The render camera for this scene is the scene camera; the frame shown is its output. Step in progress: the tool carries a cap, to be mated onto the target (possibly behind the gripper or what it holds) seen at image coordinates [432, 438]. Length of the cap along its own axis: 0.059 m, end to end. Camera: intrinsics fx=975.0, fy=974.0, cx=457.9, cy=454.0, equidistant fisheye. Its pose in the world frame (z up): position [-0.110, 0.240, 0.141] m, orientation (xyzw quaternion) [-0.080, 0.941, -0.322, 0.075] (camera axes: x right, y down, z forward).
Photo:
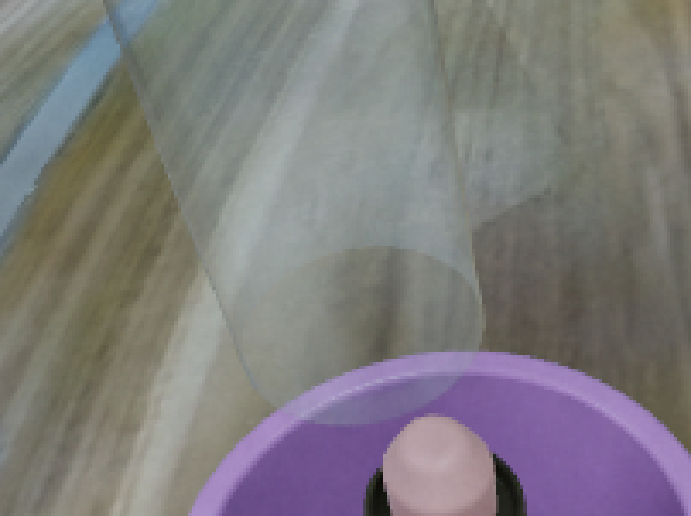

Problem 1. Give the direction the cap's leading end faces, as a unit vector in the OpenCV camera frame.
[0.13, 0.61, 0.78]
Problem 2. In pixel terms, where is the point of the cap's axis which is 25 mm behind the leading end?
(280, 44)
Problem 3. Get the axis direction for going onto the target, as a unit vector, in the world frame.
[0.00, 0.00, -1.00]
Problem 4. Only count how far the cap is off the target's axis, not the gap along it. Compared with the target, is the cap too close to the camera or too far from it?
Too far
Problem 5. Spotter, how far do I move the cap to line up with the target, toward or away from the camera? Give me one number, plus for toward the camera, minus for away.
+2 mm
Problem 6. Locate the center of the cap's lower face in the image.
(359, 327)
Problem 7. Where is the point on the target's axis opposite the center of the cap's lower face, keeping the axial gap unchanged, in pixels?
(414, 335)
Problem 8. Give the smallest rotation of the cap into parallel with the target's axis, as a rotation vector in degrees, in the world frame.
[1, -2, 0]
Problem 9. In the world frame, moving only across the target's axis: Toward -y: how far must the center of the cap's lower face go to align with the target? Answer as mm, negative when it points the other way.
0
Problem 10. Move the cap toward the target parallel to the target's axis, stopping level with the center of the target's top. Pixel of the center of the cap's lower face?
(383, 430)
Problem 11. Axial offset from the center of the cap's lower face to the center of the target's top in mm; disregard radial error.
13 mm
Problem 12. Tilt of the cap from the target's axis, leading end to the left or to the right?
Right
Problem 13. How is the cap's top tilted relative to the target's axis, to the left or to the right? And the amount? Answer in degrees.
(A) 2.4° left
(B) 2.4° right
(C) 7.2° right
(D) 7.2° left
A
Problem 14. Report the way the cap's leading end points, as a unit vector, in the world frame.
[-0.04, -0.01, -1.00]
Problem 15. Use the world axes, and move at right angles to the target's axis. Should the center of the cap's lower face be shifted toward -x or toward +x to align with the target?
-x
